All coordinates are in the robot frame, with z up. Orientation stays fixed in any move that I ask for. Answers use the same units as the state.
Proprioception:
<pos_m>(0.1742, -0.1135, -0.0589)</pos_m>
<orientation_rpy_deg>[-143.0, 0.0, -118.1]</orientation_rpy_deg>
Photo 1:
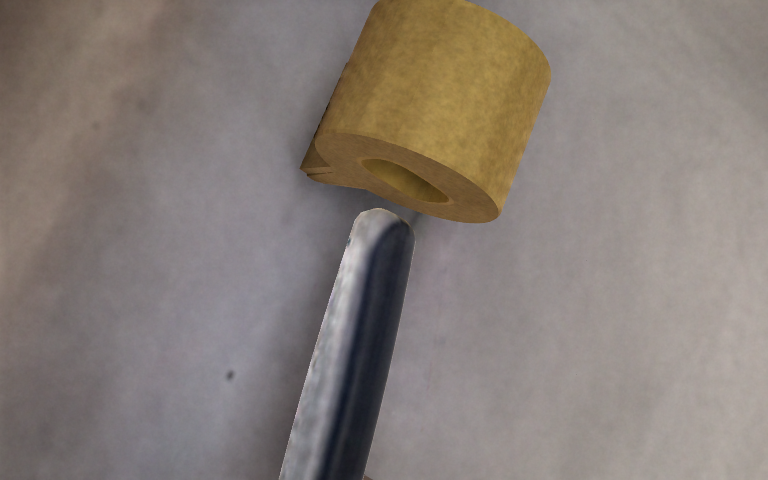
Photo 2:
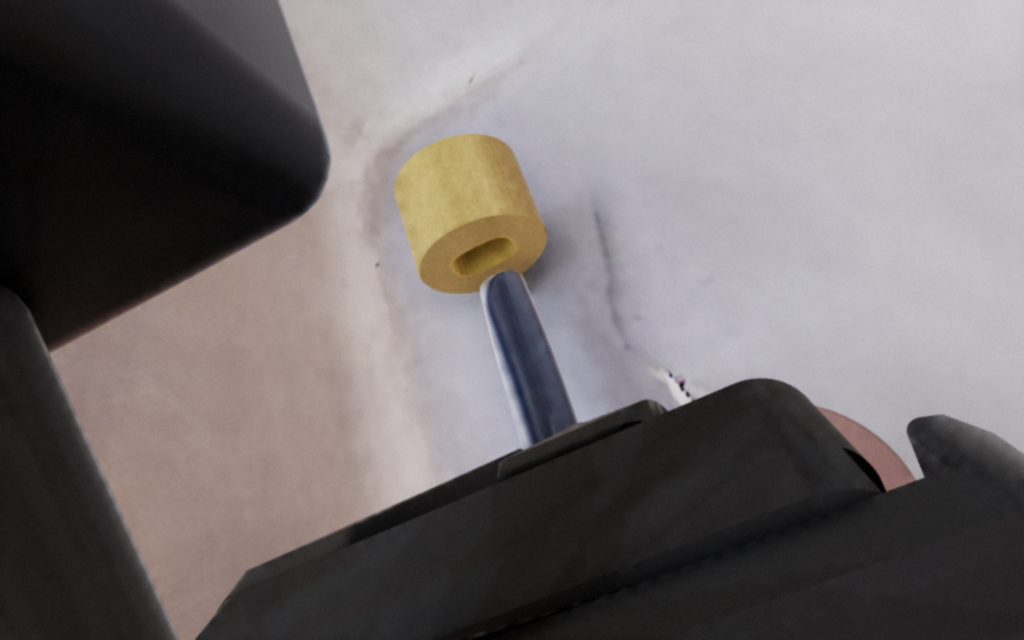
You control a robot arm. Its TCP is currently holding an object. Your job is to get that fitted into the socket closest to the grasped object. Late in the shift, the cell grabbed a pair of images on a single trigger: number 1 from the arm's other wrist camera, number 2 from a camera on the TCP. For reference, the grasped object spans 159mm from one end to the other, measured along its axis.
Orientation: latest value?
[-143.0, 0.0, -118.1]
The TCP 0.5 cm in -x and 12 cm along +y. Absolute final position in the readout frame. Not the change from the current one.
(0.1692, 0.0065, -0.0589)
